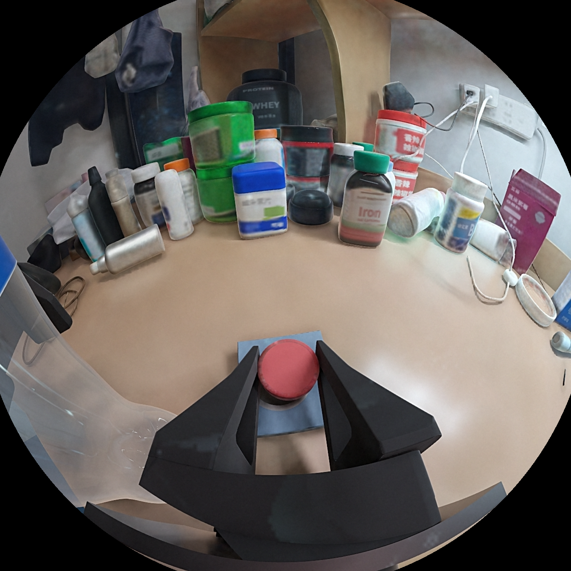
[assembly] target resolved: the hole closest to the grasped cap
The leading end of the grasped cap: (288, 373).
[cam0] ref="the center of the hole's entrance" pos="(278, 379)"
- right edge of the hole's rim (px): (305, 376)
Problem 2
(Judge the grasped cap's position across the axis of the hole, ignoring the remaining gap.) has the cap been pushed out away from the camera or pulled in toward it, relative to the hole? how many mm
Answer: pulled in toward the camera, 1.0 mm
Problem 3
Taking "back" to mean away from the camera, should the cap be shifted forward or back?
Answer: back
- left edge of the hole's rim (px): (251, 382)
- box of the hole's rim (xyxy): [251, 356, 305, 405]
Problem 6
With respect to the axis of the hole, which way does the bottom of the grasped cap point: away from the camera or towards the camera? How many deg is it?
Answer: away, 12 degrees
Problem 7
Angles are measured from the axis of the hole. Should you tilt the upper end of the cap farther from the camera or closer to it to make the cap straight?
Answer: farther
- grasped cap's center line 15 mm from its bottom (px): (288, 368)
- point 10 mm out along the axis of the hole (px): (277, 374)
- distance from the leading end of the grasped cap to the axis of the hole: 6.3 mm
